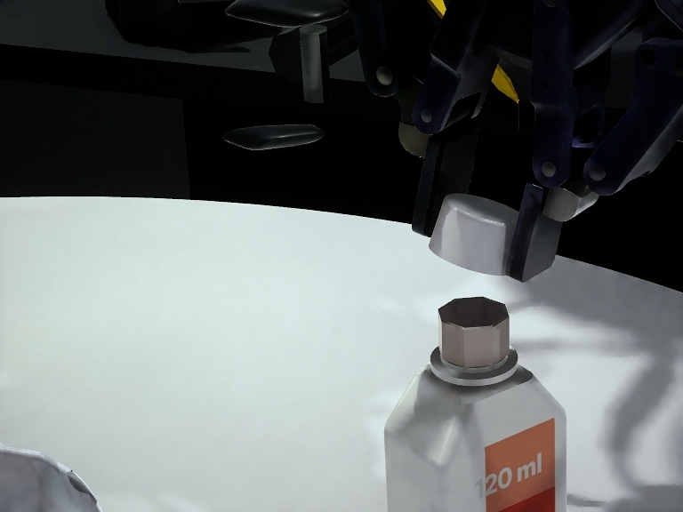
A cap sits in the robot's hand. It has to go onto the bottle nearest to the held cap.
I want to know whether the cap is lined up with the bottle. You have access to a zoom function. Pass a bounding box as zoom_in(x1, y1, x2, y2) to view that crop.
zoom_in(380, 190, 560, 370)
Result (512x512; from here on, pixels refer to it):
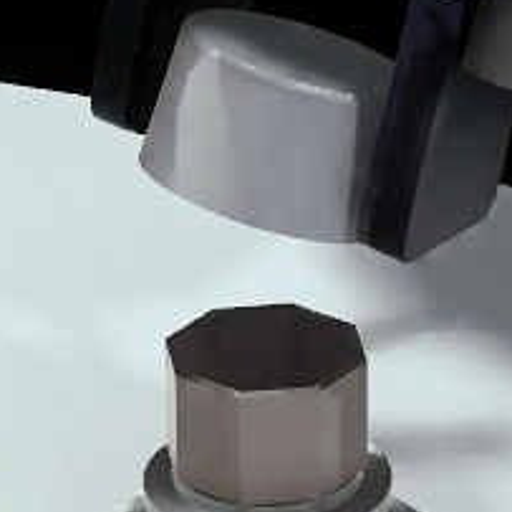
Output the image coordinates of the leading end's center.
(260, 193)
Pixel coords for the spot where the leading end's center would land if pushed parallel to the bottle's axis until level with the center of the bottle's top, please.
(263, 347)
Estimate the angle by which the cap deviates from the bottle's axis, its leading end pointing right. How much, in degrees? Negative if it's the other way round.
-18
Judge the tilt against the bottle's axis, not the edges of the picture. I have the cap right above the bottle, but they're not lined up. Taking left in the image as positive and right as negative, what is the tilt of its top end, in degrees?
-18°
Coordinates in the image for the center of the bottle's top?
(265, 349)
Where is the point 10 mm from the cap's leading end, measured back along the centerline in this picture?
(284, 115)
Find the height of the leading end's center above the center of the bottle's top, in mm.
21
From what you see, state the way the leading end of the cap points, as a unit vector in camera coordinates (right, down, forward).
[-0.27, 0.92, 0.27]
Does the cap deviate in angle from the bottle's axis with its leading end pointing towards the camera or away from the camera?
towards
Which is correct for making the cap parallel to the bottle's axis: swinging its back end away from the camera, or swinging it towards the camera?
towards
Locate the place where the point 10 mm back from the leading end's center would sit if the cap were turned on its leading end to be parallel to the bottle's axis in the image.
(258, 118)
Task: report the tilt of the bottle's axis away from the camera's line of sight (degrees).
62
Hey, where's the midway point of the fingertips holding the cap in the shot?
(285, 178)
